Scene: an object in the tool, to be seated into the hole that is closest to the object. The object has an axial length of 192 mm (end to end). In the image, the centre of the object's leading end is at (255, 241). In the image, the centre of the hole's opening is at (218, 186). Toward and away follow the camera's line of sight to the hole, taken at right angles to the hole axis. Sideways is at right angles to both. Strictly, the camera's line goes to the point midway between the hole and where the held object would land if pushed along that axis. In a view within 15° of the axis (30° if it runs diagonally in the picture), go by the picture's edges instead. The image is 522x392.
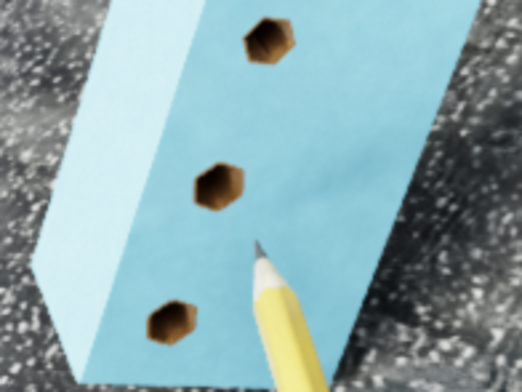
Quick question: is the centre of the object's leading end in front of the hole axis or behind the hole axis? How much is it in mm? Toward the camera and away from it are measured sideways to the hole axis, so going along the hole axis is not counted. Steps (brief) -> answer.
Leading end at (255, 241), hole at (218, 186)
Gap along the axis ≈ 6.5 mm
Pushed straight in, it lands at (241, 218)
Its miss has a component of 39.2 px away from the viewer
Scale that way ≈ 4.71 px/mm
Offset = 39.2 / 4.71 = 8.3 mm
=> behind, 8.3 mm

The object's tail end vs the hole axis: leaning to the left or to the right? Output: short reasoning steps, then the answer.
Leading end at (255, 241)
30 mm back along its center line: (297, 372)
If it were straight, that would be at (326, 359)
The difference has a component of 32.0 px to the left
At about 6.84 px/mm, that's 32.0 / 6.84 = 4.7 mm
Its tail end leans asin(4.7 / 30) = 9° that way, so its leading end points to the right
=> left
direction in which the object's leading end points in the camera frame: [-0.18, -0.50, 0.85]
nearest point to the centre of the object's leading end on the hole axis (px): (232, 209)
